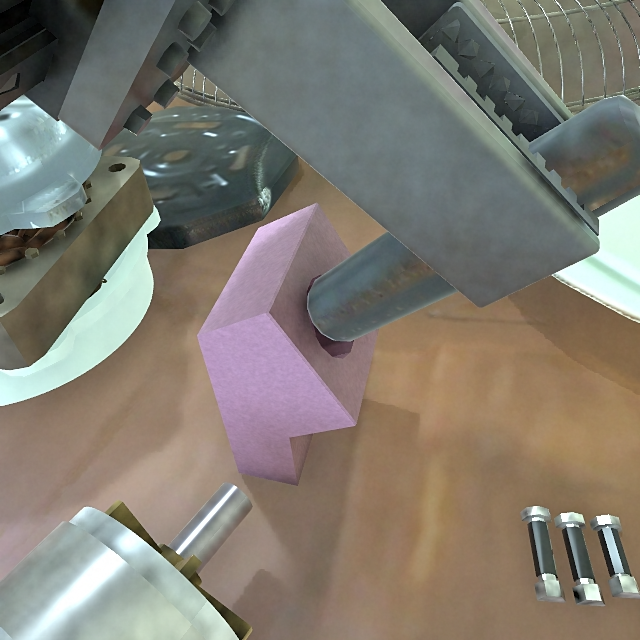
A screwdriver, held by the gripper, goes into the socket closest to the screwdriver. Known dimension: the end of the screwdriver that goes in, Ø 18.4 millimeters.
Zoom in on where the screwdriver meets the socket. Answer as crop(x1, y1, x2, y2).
crop(220, 140, 480, 400)
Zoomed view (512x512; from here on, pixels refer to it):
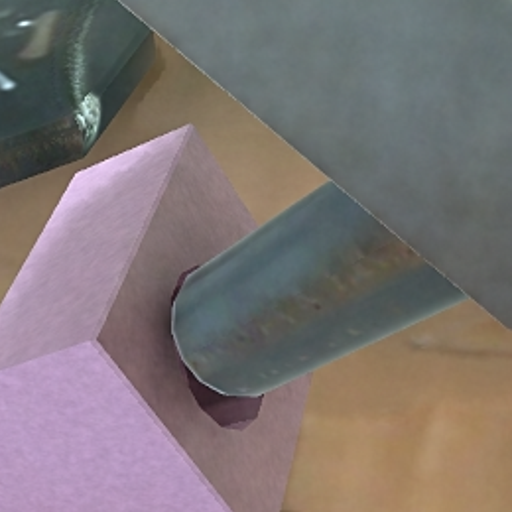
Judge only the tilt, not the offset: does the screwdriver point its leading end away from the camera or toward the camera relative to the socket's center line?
Away
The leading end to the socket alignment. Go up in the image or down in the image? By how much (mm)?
1.1 mm down
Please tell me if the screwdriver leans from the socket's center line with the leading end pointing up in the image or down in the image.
Down
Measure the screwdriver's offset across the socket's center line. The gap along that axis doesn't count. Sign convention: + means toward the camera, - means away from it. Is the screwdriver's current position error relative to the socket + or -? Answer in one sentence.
The error is +.
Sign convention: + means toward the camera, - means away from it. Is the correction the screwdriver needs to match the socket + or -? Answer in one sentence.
The correction is -.
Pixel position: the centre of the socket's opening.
[220, 347]
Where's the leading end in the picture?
[214, 340]
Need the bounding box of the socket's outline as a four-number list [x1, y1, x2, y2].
[170, 266, 264, 429]
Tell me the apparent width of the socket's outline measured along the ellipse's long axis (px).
168
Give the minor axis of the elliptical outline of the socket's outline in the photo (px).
84
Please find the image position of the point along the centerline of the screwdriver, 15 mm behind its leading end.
[294, 295]
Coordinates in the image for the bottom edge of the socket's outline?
[245, 429]
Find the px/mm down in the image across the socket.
7.5
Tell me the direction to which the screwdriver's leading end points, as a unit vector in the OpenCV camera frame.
[-0.62, 0.35, 0.70]
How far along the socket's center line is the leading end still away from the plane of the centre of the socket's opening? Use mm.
1.9 mm
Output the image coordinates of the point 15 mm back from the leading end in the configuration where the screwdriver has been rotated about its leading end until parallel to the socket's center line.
[316, 308]
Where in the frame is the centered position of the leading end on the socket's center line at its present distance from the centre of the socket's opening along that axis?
[232, 343]
